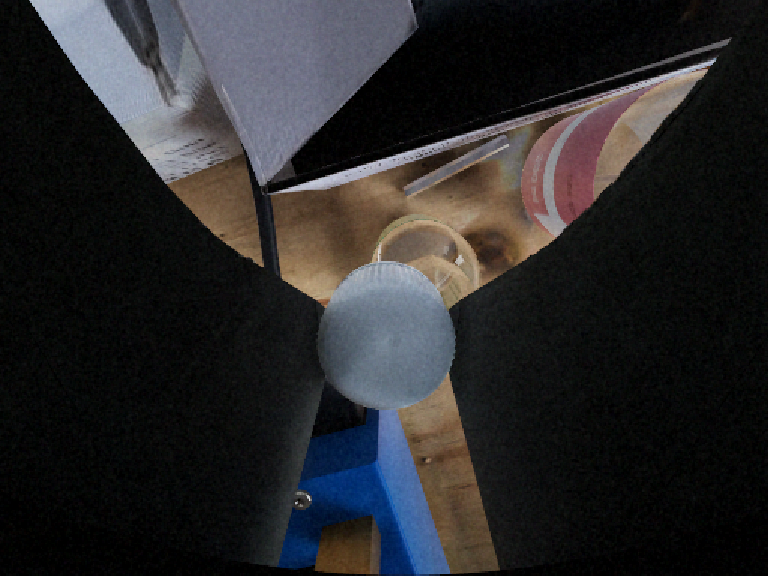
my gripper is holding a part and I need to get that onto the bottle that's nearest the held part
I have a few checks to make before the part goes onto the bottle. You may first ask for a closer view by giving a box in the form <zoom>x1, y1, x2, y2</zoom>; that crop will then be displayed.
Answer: <zoom>270, 150, 560, 440</zoom>
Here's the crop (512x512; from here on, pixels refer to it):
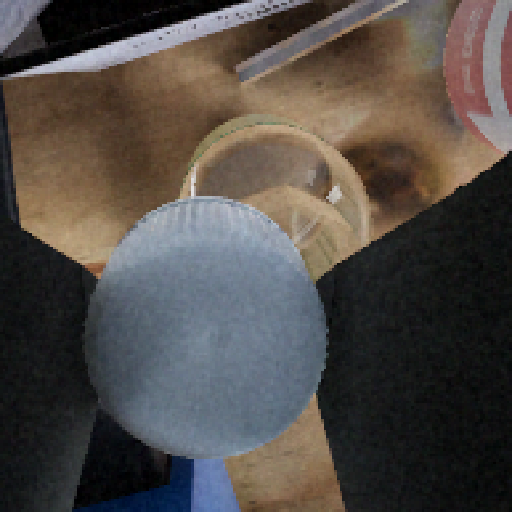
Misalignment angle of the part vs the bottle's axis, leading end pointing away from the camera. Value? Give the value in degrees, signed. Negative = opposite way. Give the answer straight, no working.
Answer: 1
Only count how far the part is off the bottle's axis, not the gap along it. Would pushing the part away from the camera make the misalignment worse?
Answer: No
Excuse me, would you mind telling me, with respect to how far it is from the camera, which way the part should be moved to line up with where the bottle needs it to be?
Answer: Farther from the camera
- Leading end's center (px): (205, 296)
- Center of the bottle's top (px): (291, 280)
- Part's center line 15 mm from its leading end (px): (205, 328)
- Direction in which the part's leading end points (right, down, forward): [0.01, -0.22, 0.97]
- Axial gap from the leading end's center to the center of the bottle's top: 10.0 mm
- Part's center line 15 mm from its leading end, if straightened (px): (204, 331)
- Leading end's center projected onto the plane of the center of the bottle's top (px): (205, 277)
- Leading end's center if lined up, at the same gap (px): (298, 299)
